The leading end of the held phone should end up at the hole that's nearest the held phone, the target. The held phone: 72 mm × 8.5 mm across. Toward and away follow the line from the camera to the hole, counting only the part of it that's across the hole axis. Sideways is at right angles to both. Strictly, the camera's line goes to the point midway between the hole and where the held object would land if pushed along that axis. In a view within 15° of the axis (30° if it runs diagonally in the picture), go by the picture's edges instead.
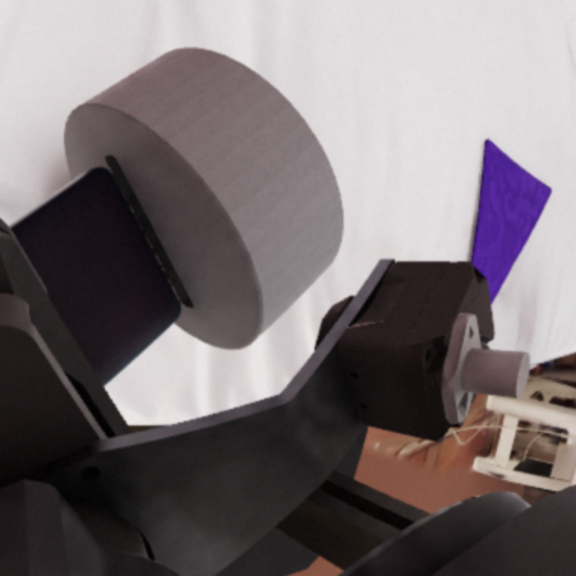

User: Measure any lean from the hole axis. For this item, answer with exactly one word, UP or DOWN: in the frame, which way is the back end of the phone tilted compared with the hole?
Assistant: DOWN
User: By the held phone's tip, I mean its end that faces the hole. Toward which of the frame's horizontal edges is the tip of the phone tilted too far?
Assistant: Toward the top edge
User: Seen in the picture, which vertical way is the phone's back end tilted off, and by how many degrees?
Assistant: Down, 3°
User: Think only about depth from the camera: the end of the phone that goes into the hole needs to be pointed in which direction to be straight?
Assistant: Toward the camera
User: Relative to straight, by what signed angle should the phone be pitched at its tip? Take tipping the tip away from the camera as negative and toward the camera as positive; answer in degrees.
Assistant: +8°
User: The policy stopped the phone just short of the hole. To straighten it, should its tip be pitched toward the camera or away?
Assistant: Its tip should be pitched toward the camera.
